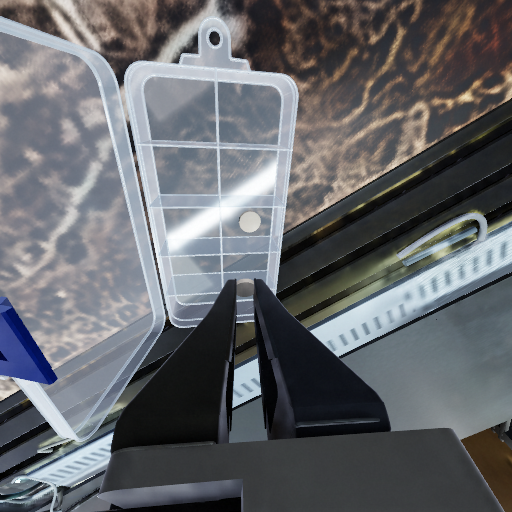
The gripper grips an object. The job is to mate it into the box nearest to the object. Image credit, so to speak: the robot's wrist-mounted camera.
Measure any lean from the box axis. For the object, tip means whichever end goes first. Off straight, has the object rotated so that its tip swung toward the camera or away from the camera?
Toward the camera
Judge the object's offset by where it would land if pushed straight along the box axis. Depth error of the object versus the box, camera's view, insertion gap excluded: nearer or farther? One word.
farther
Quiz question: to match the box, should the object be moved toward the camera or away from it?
Toward it
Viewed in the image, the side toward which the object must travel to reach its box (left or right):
Right
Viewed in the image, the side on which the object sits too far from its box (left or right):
Left
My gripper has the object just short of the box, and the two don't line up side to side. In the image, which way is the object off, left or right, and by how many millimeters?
Left, 4.5 mm
